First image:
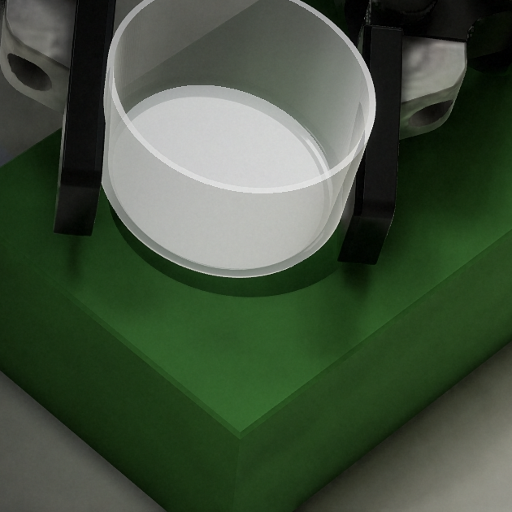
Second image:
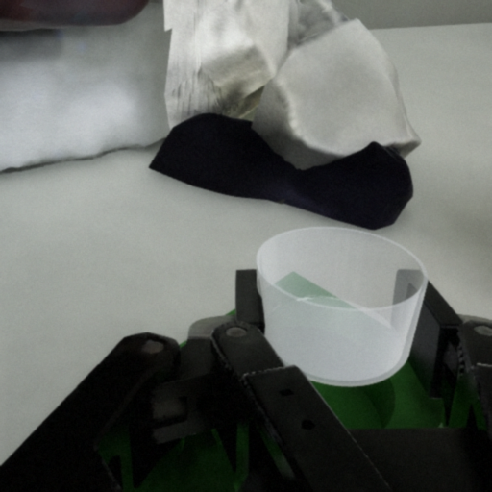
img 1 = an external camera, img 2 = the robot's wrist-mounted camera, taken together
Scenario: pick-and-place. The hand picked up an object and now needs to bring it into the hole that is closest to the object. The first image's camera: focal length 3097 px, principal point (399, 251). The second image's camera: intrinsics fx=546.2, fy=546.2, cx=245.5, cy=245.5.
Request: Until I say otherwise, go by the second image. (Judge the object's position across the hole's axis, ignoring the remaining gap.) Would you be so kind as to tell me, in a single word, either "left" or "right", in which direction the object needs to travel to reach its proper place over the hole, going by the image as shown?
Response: left
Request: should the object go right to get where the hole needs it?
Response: no
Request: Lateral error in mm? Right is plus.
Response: 1.5 mm
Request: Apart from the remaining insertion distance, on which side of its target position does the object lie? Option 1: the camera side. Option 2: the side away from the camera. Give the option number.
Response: 2
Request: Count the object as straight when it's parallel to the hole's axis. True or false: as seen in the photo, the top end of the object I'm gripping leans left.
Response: True
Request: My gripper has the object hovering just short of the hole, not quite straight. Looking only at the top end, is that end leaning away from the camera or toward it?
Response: Away from the camera.
